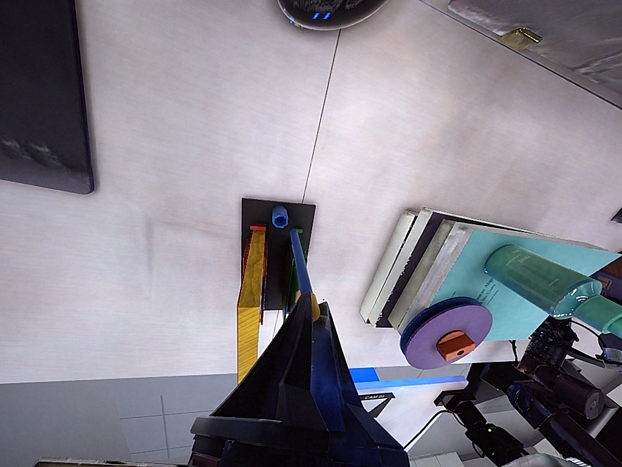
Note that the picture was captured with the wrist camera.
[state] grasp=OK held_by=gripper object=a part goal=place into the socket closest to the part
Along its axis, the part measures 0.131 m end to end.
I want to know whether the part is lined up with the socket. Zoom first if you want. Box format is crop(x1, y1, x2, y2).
crop(240, 170, 340, 270)
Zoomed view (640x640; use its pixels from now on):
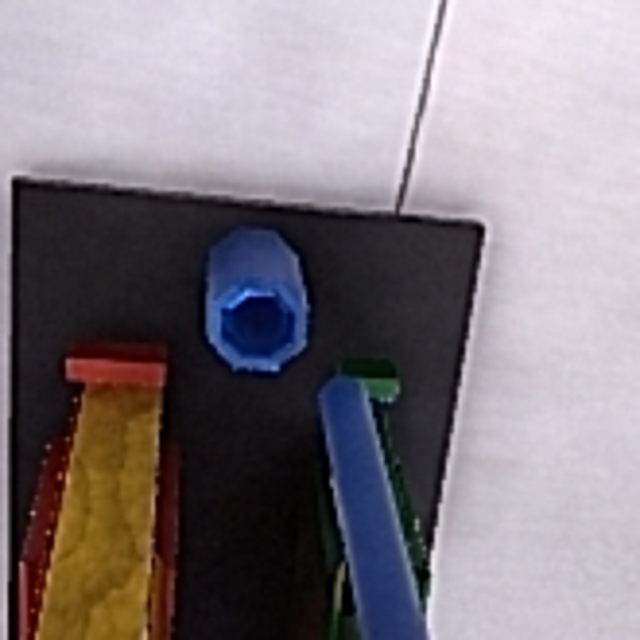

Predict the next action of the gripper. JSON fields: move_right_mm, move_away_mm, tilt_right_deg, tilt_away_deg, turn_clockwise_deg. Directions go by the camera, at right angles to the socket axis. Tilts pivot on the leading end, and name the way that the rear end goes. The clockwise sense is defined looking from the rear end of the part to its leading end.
{"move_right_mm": -13.4, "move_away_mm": -15.8, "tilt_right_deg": 0, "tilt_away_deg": -1, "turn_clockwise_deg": 0}

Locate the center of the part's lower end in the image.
(341, 391)

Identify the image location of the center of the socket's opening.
(258, 325)

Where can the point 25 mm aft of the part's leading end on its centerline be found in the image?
(355, 454)

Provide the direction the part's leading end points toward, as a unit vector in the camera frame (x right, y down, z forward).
[-0.17, -0.45, 0.88]

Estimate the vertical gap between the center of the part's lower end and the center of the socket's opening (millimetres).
1.3

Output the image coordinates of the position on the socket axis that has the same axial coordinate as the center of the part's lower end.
(258, 327)

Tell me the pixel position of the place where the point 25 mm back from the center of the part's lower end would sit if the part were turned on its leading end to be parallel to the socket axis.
(356, 452)

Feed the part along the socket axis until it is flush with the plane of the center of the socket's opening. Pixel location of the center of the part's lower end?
(341, 388)
